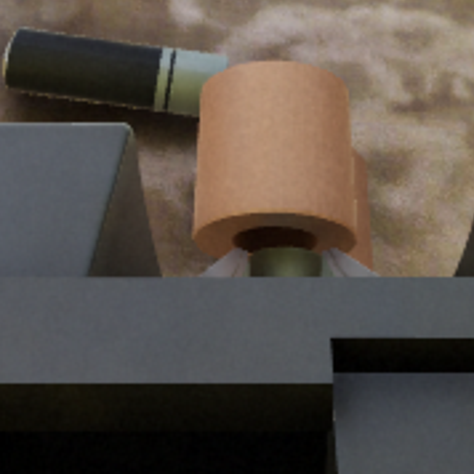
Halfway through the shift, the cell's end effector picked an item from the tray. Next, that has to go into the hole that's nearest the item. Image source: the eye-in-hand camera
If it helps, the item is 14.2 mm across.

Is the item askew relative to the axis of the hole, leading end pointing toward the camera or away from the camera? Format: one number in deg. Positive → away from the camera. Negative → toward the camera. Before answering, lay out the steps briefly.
If it were straight, the item would be seen about 72° from end-on
It's seen about 73° from end-on
Its rear end leans 73 - 72 = 1° away from the camera, so its leading end points toward the camera
Answer: -1
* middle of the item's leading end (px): (285, 252)
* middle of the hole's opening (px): (275, 241)
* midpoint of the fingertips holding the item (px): (281, 270)
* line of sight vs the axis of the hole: 72°
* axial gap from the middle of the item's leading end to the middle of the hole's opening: 1.2 mm
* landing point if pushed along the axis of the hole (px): (285, 245)
